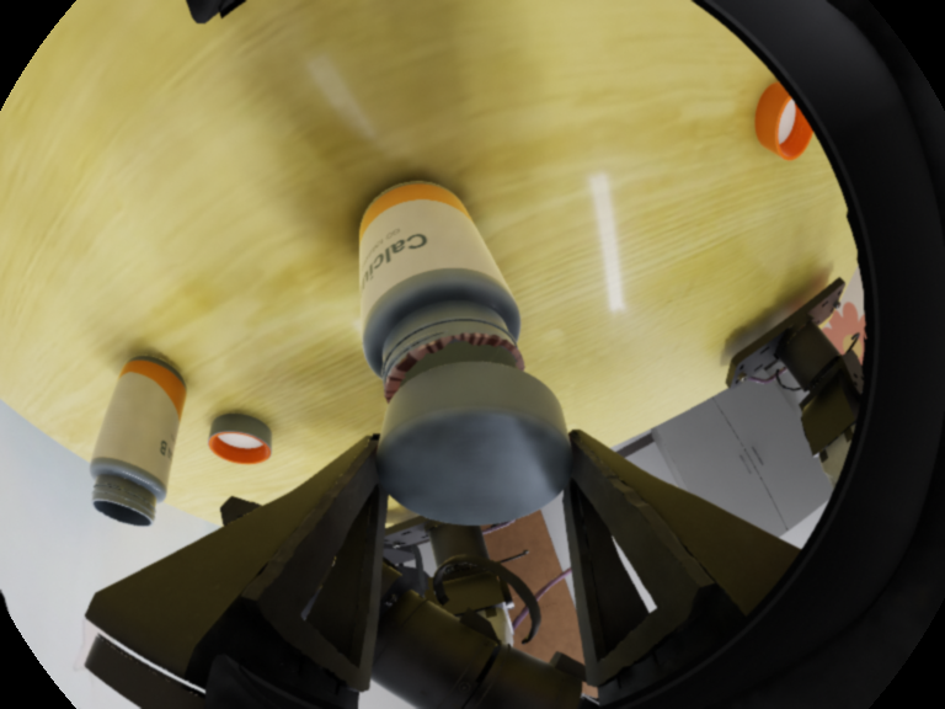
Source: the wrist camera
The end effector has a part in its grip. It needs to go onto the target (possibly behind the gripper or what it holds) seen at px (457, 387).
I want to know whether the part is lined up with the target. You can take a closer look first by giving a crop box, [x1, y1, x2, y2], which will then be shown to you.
[270, 260, 610, 600]
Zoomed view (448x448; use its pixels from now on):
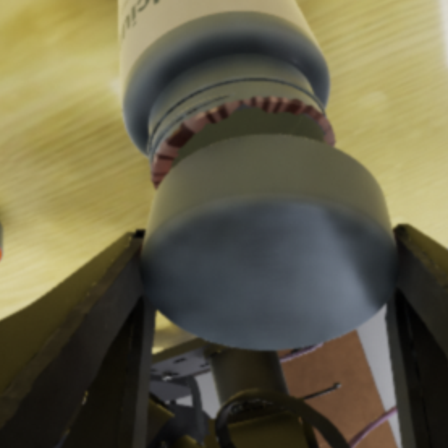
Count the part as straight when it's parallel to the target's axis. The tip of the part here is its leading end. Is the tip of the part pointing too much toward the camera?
No
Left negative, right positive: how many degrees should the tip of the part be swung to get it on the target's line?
-12°
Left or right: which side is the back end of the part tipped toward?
Left
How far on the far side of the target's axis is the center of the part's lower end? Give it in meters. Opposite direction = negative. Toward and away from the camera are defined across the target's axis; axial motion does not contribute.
0.008
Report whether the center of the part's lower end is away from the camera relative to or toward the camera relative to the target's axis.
Away
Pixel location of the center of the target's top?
(247, 168)
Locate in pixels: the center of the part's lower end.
(269, 229)
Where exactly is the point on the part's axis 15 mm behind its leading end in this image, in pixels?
(269, 286)
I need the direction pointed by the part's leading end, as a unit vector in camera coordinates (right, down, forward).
[0.00, -0.58, 0.82]
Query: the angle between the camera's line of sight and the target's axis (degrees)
54°
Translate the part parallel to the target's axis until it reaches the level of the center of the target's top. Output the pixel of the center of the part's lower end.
(256, 187)
